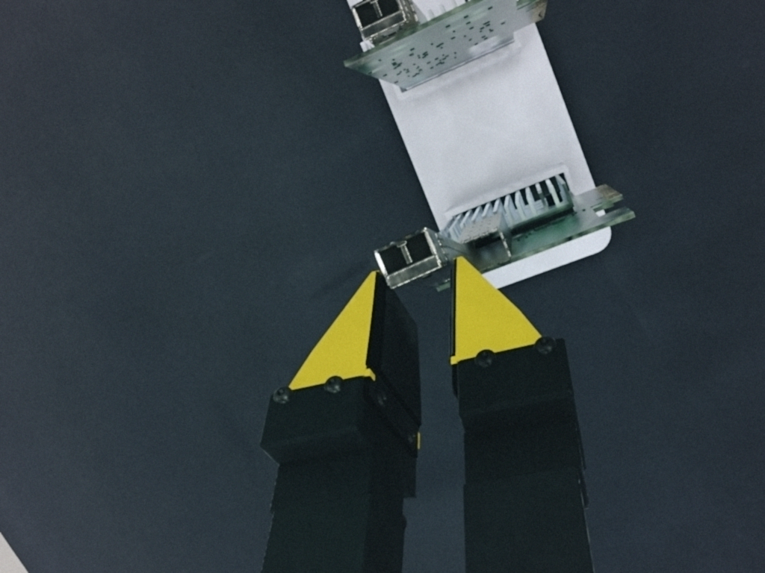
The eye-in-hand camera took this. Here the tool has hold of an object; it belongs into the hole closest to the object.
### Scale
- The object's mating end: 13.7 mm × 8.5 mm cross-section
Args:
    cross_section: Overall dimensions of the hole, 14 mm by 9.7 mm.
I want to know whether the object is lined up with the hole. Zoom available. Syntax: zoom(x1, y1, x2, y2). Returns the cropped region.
zoom(350, 170, 550, 370)
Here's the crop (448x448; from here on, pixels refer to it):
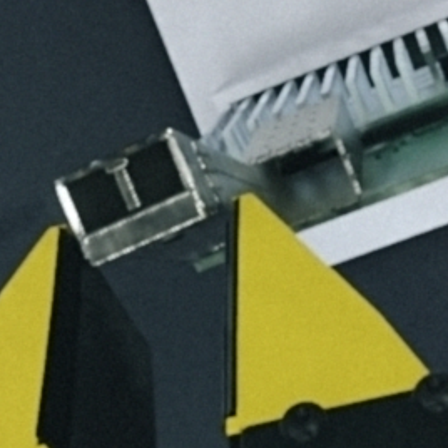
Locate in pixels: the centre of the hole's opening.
(297, 185)
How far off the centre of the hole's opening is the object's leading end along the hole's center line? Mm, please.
Hard to tell when looking along the axis: about 0 to 13 mm. A look from the side would settle it.
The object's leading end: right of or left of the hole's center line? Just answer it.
left
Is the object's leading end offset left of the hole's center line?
yes
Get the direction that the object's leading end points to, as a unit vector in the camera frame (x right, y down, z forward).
[0.28, 0.02, 0.96]
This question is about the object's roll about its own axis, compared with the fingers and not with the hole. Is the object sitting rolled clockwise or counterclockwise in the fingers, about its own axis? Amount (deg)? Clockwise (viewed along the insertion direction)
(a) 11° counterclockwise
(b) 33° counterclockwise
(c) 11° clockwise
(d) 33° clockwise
a
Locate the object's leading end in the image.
(229, 218)
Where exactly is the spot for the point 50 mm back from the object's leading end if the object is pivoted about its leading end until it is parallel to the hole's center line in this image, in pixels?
(186, 306)
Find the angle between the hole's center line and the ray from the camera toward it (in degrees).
10°
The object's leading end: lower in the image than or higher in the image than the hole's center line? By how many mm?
lower, 4.2 mm
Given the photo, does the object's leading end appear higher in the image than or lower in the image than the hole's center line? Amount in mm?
lower, 4.2 mm
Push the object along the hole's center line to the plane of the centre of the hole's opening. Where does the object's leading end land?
(231, 213)
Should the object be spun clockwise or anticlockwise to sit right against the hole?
clockwise
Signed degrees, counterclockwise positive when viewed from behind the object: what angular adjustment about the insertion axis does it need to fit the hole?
-3
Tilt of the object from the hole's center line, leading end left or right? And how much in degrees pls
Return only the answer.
right, 6°
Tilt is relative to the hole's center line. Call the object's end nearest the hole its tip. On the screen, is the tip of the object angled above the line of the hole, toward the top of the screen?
No
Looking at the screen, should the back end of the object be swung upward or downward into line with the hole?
downward
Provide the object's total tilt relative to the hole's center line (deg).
15°
